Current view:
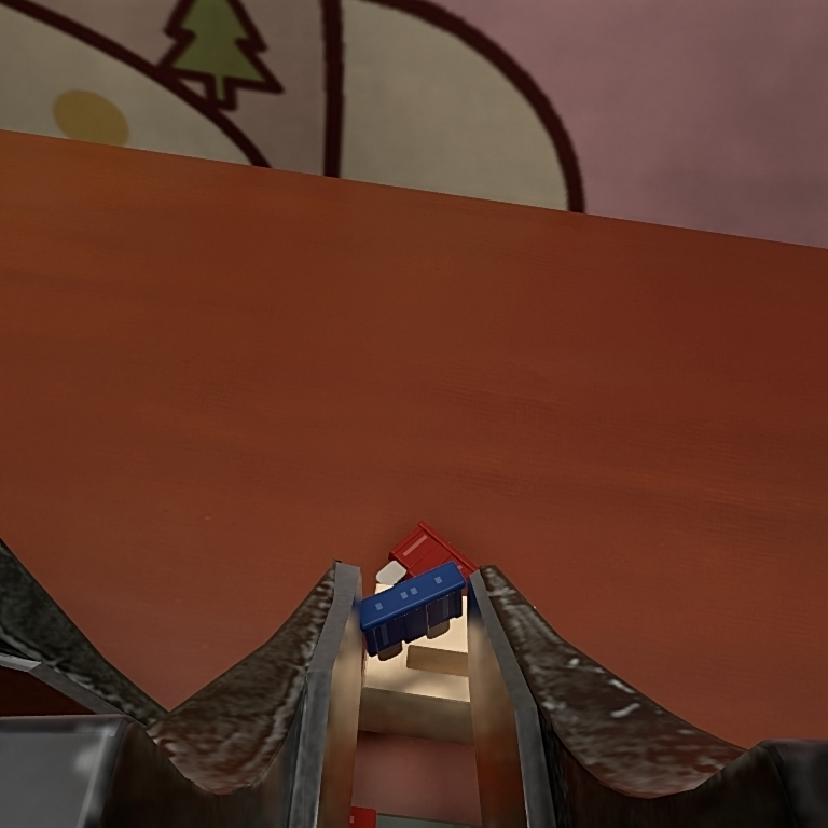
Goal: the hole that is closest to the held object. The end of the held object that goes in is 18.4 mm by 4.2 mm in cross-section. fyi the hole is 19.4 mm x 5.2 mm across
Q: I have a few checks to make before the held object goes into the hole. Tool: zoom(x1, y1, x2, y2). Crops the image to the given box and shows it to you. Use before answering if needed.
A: zoom(240, 538, 530, 828)
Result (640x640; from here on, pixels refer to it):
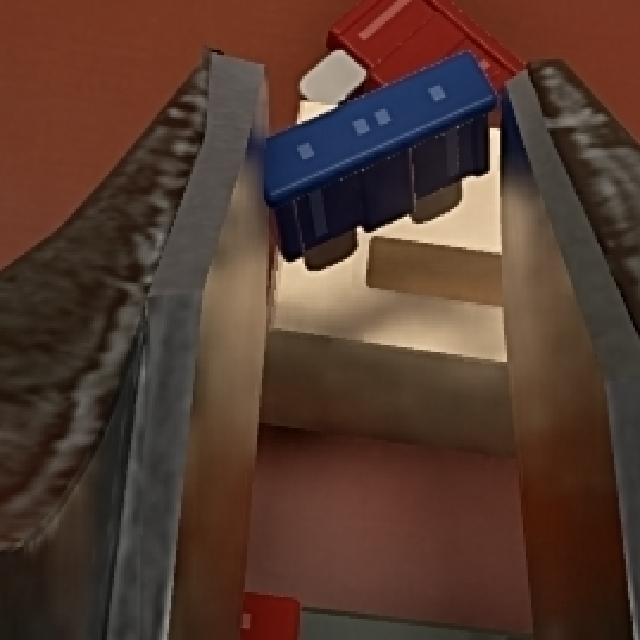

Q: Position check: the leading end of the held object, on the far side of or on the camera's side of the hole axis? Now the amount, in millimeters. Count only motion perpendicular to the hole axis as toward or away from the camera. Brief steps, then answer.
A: Bottom at (384, 238), hole at (471, 275)
Gap along the axis ≈ 15.8 mm
Pushed straight in, it lands at (362, 316)
Its miss has a component of 74.9 px towards the camera
Scale that way ≈ 10.3 px/mm
Offset = 74.9 / 10.3 = 7.3 mm
Final answer: 7.3 mm to the camera's side

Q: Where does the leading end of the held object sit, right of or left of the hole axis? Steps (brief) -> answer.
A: Bottom at (384, 238), hole at (471, 275)
Gap along the axis ≈ 15.8 mm
Pushed straight in, it lands at (362, 316)
Its miss has a component of 91.0 px left
Scale that way ≈ 11.08 px/mm
Offset = 91.0 / 11.08 = 8.2 mm
Final answer: Left

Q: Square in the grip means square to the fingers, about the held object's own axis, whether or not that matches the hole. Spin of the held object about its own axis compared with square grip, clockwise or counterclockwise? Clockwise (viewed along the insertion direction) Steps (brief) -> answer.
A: Across its bottom, its midline runs from (307, 273) to (460, 203)
Square in the fingers, that would run from (300, 240) to (469, 235)
So it's rolled about 25° counterclockwise
Final answer: Counterclockwise

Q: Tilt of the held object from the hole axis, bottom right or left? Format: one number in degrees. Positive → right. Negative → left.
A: +10

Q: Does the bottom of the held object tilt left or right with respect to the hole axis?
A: Right

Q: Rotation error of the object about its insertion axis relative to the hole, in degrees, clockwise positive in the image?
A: -31
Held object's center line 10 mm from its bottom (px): (378, 181)
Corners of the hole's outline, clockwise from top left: (370, 234), (576, 264), (574, 317), (364, 287)
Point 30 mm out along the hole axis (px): (531, 114)
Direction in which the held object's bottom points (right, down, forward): [0.05, 0.65, 0.76]
